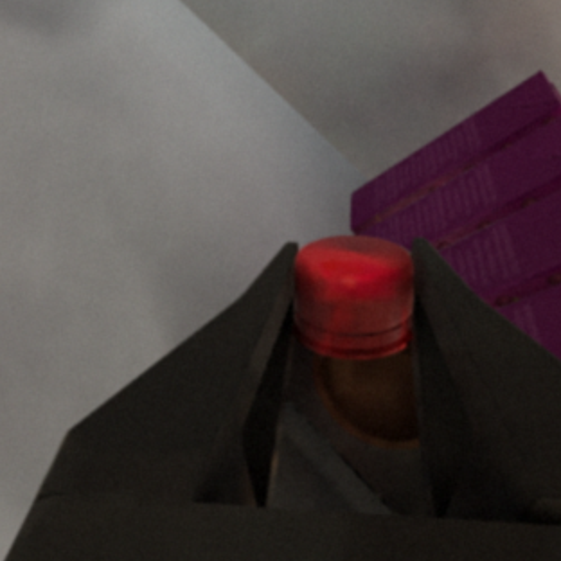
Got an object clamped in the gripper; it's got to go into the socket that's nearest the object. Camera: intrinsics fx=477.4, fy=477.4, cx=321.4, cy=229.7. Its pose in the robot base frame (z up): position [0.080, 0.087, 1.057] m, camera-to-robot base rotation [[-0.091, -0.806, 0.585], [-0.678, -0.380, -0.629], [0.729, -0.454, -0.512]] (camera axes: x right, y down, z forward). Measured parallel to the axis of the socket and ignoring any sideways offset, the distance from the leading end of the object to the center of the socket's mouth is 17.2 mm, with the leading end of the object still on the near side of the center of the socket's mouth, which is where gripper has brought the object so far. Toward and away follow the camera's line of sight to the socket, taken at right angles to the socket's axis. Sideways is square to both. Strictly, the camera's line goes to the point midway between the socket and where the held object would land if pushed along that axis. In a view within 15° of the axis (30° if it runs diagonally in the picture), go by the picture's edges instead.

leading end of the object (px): x=352, y=325
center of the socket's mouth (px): x=386, y=373
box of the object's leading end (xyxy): [290, 297, 416, 361]
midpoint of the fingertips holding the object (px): x=353, y=256
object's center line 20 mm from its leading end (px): x=354, y=255
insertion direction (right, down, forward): [-0.19, 0.70, 0.69]
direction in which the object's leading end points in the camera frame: [0.00, 0.95, 0.32]
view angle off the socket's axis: 34.0 deg
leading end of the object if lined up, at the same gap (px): x=404, y=340
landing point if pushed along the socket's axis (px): x=339, y=359
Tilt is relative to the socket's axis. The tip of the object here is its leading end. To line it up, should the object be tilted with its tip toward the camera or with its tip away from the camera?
Tilt it 19.8° with its tip away from the camera.
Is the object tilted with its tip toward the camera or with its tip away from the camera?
It's tilted 19.8° with its tip toward the camera.
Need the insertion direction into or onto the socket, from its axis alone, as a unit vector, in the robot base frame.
[-0.15, -0.57, -0.81]
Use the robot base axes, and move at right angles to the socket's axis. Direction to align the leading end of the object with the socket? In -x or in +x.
-x
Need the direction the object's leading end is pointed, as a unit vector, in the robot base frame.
[-0.58, -0.56, -0.59]
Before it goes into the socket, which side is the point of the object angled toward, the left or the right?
It's angled toward the right.
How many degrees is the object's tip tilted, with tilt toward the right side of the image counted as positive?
20.2°
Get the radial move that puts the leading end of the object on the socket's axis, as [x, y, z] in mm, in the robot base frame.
[-4.5, -10.4, 8.3]
